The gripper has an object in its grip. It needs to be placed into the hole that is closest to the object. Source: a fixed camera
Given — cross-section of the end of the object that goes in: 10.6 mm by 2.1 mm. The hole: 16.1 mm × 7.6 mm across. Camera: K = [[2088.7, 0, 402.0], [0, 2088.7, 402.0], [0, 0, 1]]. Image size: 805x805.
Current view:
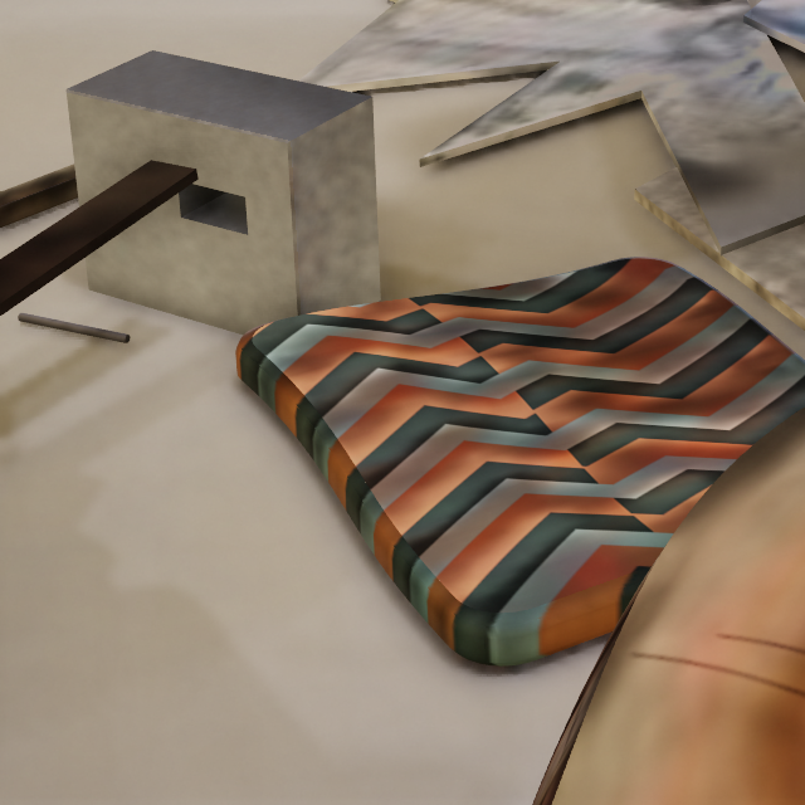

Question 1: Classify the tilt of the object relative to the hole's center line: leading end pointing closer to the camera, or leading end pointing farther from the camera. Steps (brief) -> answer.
If it were straight, the object would be seen about 46° from end-on
It's seen about 50° from end-on
Its tail end leans 50 - 46 = 4° farther from the camera, so its leading end points closer to the camera
So: Closer
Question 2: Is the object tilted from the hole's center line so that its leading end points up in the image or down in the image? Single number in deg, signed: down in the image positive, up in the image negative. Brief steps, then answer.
Leading end at [175, 168]
30 mm back along its center line: [65, 243]
If it were straight, that would be at [64, 226]
The difference has a component of 15.8 px down in the image
At about 5.86 px/mm, that's 15.8 / 5.86 = 2.7 mm
Its tail end leans asin(2.7 / 30) = 5° that way, so its leading end points up in the image
So: -5
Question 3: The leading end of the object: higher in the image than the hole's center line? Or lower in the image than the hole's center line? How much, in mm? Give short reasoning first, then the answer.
Leading end at [175, 168], hole at [212, 207]
Gap along the axis ≈ 6.8 mm
Pushed straight in, it lands at [199, 156]
Its miss has a component of 51.2 px up in the image
Scale that way ≈ 5.44 px/mm
Offset = 51.2 / 5.44 = 9.4 mm
So: 9.4 mm higher
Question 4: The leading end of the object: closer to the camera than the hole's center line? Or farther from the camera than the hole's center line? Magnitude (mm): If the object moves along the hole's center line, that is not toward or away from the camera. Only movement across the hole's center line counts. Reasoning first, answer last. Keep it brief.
Leading end at [175, 168], hole at [212, 207]
Gap along the axis ≈ 6.8 mm
Pushed straight in, it lands at [199, 156]
Its miss has a component of 12.4 px closer to the camera
Scale that way ≈ 3.79 px/mm
Offset = 12.4 / 3.79 = 3.3 mm
So: 3.3 mm closer
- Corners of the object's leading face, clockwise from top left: [152, 158], [196, 168], [198, 179], [154, 168]
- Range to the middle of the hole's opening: 39.3 cm
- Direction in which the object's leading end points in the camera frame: [0.56, -0.51, 0.65]
